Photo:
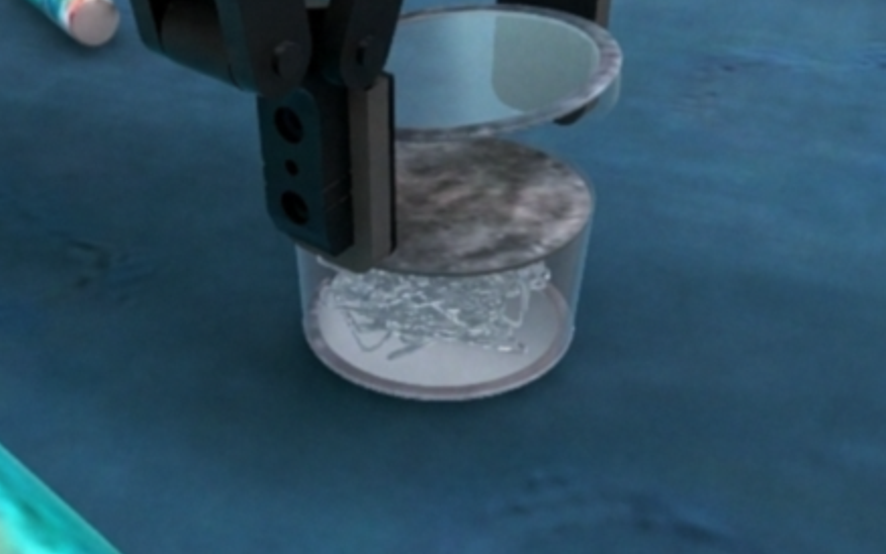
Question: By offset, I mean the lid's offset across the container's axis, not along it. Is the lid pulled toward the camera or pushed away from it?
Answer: pushed
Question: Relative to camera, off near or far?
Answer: Far
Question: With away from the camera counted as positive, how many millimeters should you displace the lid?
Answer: -3.6 mm
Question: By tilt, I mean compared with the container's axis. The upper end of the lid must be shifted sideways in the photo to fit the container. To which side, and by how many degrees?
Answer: Right, 5°
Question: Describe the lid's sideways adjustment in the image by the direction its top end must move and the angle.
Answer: Right, 5°
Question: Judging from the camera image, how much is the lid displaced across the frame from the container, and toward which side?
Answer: 1.5 mm toward the right
